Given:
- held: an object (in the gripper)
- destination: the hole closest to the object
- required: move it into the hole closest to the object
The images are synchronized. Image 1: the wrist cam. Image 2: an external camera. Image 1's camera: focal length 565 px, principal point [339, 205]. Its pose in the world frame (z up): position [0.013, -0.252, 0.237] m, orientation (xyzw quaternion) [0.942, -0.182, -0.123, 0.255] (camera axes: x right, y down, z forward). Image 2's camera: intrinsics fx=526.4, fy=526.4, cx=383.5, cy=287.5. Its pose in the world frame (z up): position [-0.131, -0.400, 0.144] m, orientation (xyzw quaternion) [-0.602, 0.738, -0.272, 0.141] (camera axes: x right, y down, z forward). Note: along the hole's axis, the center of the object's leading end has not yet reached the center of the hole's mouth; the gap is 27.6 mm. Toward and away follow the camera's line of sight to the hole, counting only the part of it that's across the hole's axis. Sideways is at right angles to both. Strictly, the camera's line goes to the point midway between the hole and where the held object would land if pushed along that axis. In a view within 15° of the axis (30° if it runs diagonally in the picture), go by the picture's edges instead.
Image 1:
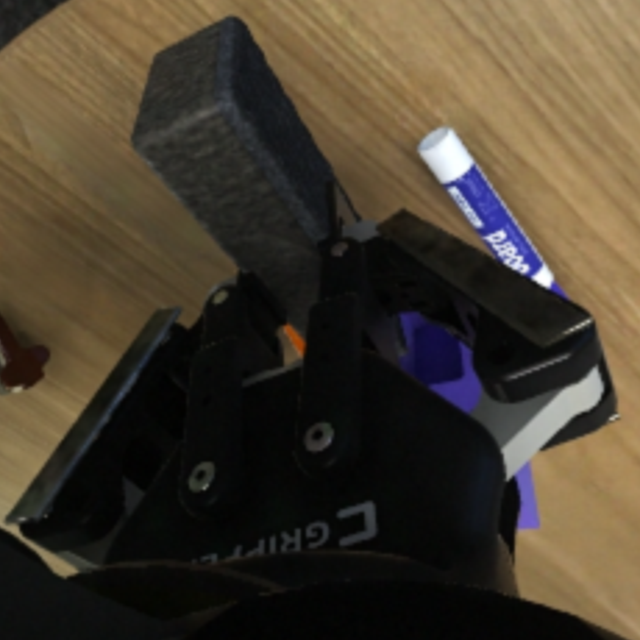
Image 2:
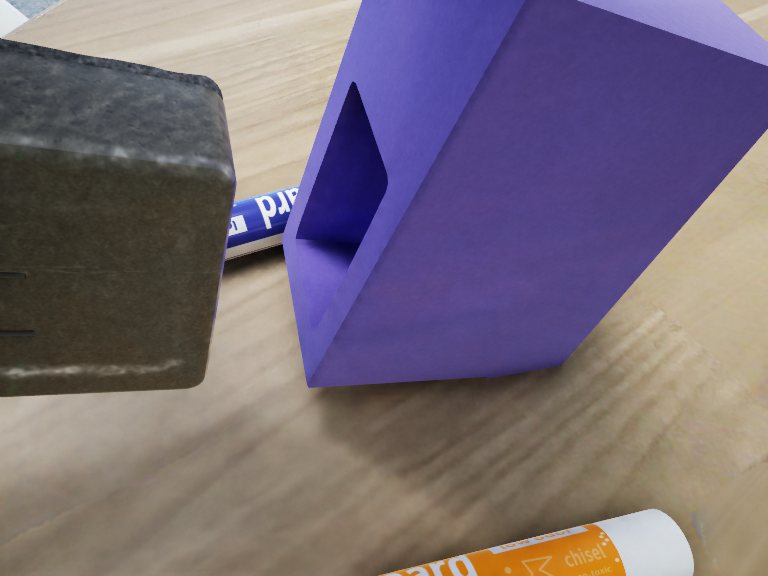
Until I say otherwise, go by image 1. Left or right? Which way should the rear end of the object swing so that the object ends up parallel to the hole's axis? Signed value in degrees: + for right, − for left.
-1.3
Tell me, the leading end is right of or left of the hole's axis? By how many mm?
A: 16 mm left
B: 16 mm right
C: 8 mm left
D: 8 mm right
A
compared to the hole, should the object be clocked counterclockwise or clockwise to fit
clockwise
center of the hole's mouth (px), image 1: [421, 330]
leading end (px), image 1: [364, 317]
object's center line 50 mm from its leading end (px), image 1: [310, 241]
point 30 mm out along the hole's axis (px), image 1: [396, 292]
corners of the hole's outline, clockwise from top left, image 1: [385, 289], [451, 273], [465, 378], [388, 392]
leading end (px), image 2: [214, 243]
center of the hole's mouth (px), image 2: [331, 217]
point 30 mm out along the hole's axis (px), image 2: [194, 205]
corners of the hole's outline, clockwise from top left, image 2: [353, 75], [390, 185], [313, 337], [294, 237]
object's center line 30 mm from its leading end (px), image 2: [20, 231]
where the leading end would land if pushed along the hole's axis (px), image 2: [353, 251]
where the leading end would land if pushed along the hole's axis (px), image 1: [389, 349]
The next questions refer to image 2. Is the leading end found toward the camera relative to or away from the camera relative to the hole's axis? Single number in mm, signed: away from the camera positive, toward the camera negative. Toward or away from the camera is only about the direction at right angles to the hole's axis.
-15
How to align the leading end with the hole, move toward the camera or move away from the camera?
away
